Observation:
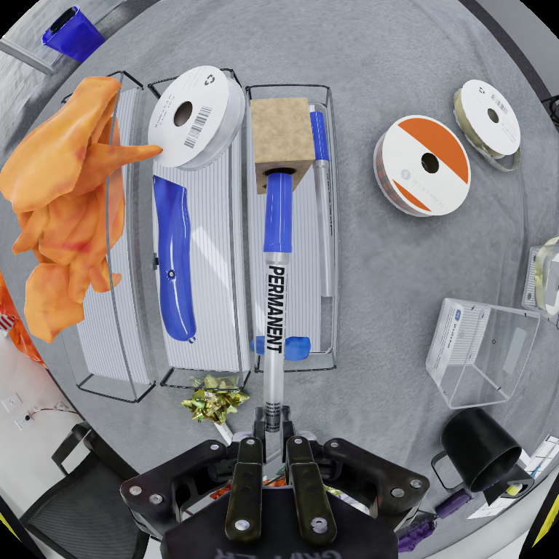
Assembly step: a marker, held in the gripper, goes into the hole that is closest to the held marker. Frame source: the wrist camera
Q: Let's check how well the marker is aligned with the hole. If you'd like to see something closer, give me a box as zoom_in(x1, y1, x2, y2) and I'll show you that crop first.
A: zoom_in(200, 150, 350, 300)
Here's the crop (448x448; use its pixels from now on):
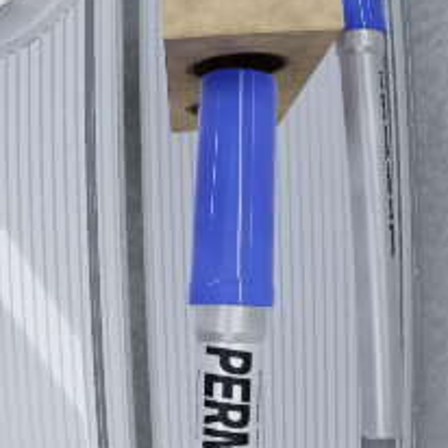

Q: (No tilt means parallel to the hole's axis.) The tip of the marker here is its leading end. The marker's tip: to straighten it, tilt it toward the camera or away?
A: Toward, by 6°.

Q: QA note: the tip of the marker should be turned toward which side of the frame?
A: Left

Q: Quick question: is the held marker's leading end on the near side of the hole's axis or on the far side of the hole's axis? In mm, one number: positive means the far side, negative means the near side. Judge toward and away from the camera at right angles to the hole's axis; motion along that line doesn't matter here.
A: -0.1
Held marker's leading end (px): (238, 80)
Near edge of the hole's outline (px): (237, 54)
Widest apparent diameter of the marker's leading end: 76 px
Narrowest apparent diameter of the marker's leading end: 26 px
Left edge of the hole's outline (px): (192, 71)
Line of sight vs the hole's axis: 75°
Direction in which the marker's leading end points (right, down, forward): [0.03, -1.00, -0.05]
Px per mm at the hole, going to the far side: 1.2
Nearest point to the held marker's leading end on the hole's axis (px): (239, 80)
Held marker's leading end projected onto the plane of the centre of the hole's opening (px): (237, 66)
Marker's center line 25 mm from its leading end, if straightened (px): (249, 198)
